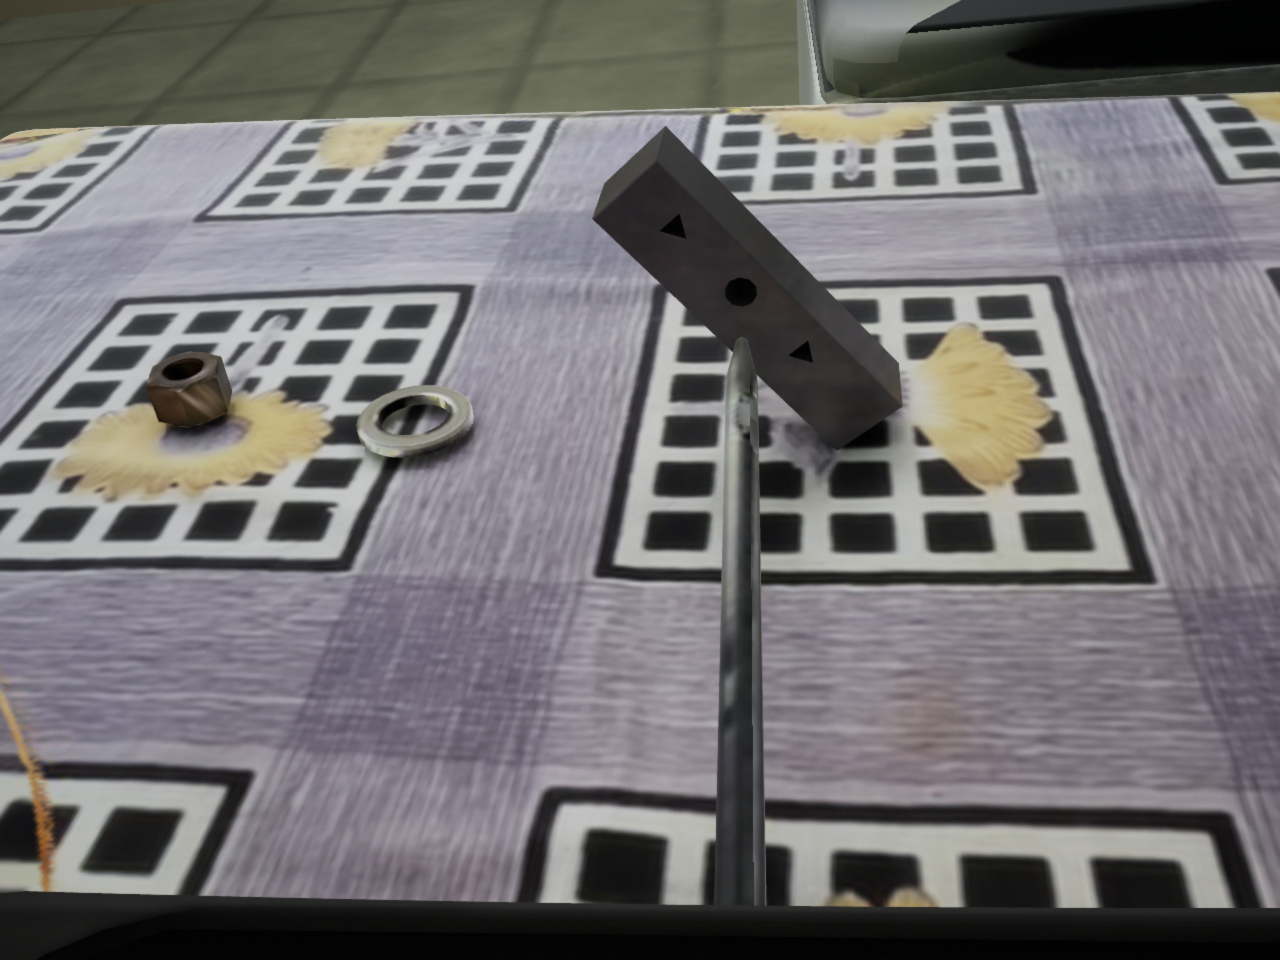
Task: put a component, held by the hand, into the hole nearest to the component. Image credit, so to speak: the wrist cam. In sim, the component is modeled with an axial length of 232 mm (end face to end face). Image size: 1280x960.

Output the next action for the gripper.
Swing the component's tail end 2° left, pivoting on its leading end. Move the component 1.4 mm left and 2.7 mm to the far side. Then guide it straight in.
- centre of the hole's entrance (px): (740, 292)
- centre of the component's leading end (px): (742, 342)
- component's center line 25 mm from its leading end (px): (739, 409)
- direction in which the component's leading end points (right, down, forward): [0.08, -0.60, 0.79]
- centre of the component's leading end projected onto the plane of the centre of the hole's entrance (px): (748, 282)
